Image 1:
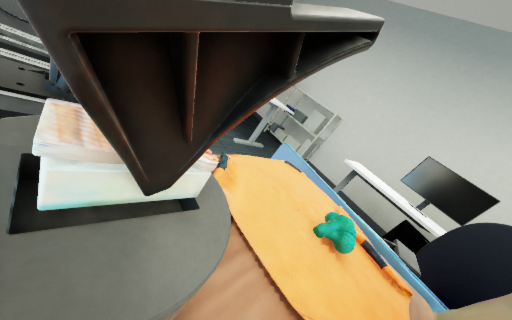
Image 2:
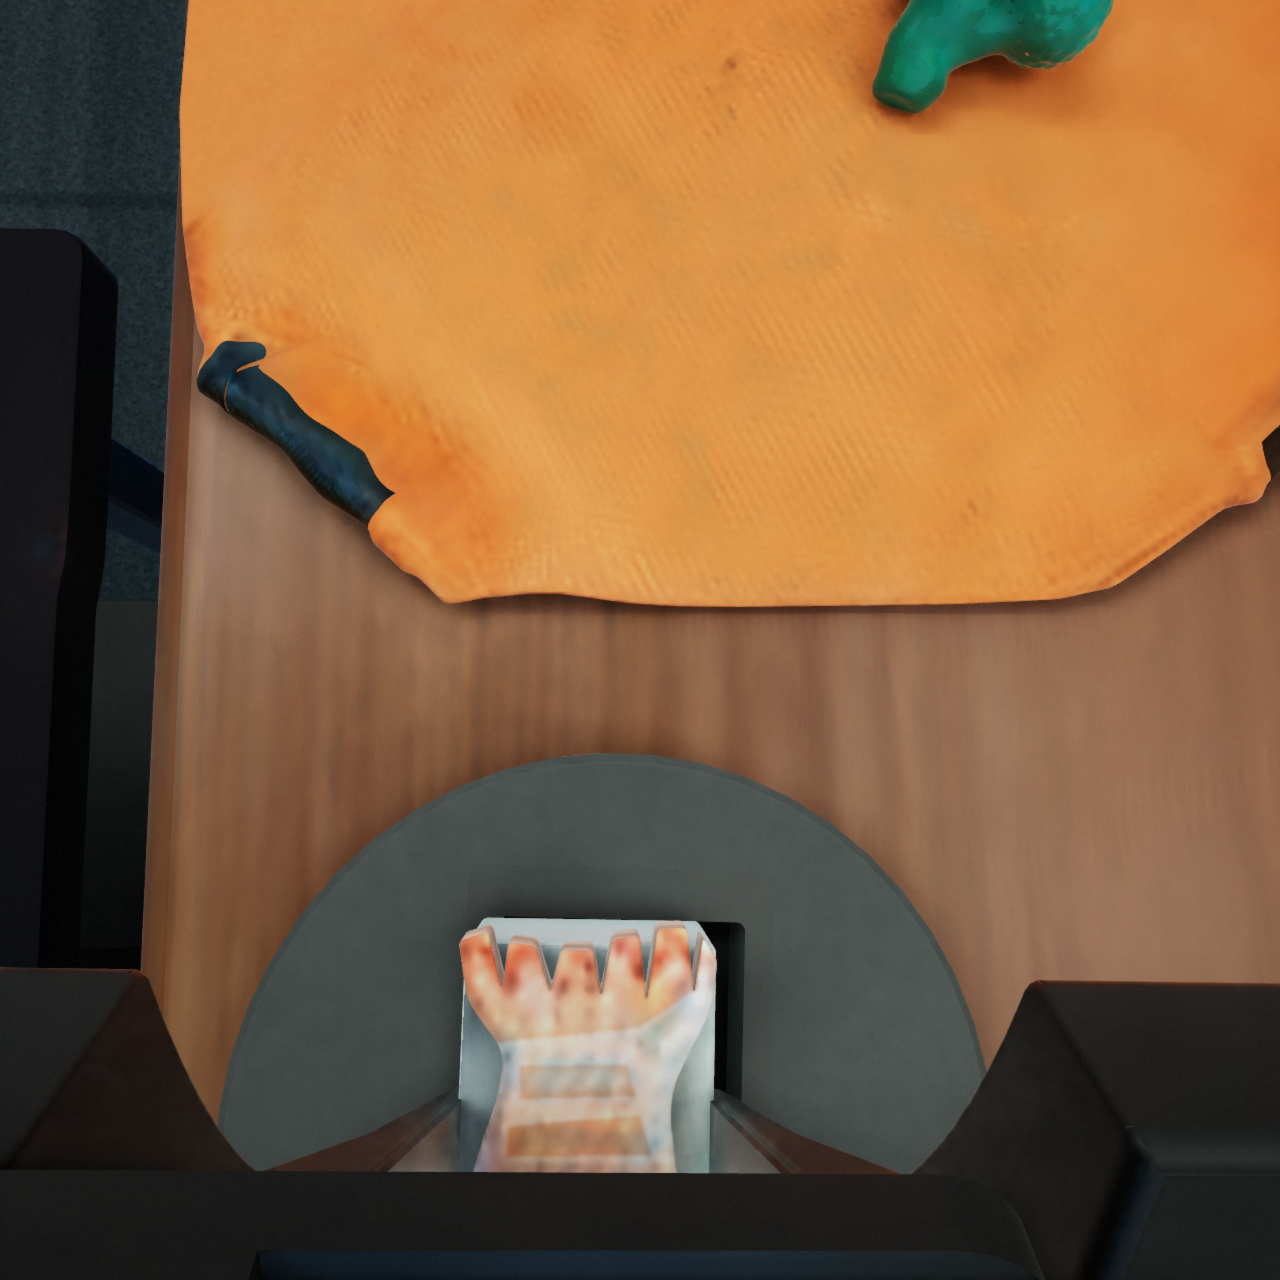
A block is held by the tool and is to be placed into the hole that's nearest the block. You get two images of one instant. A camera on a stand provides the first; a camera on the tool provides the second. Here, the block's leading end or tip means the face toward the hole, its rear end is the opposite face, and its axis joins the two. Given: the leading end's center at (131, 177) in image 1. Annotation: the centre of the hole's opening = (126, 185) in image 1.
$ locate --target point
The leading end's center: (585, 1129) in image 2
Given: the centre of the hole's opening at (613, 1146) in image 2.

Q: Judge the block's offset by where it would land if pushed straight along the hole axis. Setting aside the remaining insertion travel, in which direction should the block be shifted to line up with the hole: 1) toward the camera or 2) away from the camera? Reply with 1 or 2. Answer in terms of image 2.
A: 2
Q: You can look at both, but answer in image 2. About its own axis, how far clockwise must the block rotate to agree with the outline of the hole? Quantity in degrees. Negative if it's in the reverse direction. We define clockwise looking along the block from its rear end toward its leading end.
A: 1
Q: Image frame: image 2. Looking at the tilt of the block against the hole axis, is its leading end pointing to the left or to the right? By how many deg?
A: 0 degrees
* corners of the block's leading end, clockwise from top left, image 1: (41, 150), (178, 161), (197, 197), (36, 212)
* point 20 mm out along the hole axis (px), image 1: (137, 157)
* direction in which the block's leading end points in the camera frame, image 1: [-0.54, 0.75, 0.37]
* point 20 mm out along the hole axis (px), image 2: (617, 1202)
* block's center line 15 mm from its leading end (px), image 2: (584, 1168)
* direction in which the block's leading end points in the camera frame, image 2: [-0.05, 0.11, 0.99]
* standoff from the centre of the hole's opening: 1.2 mm
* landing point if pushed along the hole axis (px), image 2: (585, 1126)
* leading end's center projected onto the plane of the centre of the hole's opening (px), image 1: (131, 179)
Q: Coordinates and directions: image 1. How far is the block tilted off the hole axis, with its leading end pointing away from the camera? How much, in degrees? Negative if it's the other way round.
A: 0
